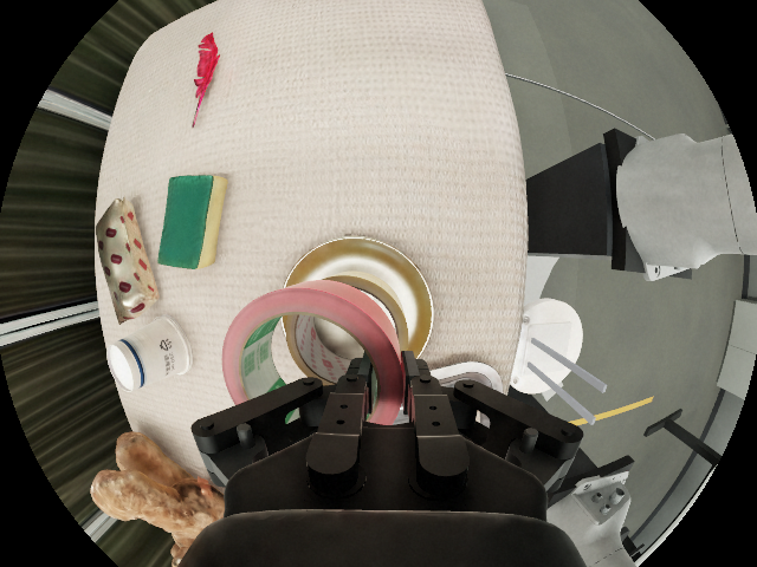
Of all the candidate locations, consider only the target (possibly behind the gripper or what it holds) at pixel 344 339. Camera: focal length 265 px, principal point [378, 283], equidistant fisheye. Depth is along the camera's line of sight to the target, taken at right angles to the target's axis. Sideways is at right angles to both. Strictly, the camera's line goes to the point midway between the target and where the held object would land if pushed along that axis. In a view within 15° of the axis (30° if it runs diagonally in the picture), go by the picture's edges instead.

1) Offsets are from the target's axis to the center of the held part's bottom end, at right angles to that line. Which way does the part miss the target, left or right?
left

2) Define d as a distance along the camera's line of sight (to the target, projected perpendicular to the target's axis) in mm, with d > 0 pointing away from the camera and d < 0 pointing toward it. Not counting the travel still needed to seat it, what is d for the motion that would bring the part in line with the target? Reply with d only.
-10.8

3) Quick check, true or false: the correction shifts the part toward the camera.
True
